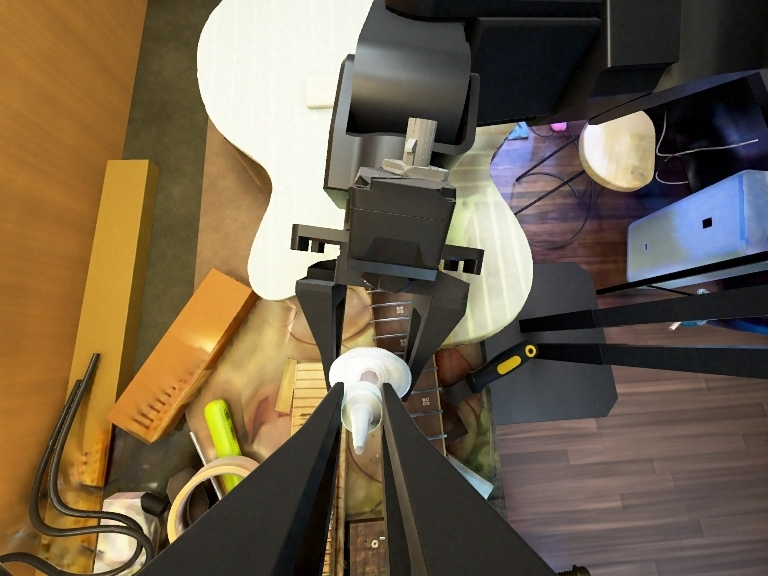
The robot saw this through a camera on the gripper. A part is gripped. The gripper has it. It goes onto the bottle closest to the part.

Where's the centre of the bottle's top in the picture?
(369, 380)

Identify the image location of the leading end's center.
(362, 401)

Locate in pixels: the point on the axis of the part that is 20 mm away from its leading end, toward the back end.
(360, 424)

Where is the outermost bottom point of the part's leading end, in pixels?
(362, 422)

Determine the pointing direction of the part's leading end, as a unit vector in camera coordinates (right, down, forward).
[-0.05, 0.06, 1.00]

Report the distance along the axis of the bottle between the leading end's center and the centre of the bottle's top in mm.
Can't tell exactly when looking along the axis: probably 16 to 31 mm. A side view would settle it.

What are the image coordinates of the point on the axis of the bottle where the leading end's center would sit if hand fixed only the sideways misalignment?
(368, 386)

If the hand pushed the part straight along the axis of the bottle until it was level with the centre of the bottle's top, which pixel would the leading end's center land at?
(363, 393)

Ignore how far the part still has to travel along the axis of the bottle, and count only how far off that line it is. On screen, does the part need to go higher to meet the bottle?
Yes

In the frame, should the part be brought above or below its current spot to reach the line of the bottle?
Above

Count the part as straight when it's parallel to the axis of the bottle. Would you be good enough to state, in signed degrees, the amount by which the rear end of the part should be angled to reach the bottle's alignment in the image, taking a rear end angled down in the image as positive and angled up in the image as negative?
-8°

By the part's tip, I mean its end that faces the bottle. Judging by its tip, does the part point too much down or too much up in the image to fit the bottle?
up

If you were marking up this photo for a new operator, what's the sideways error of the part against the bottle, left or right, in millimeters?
Left, 2.5 mm

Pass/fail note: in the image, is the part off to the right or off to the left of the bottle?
Off to the left
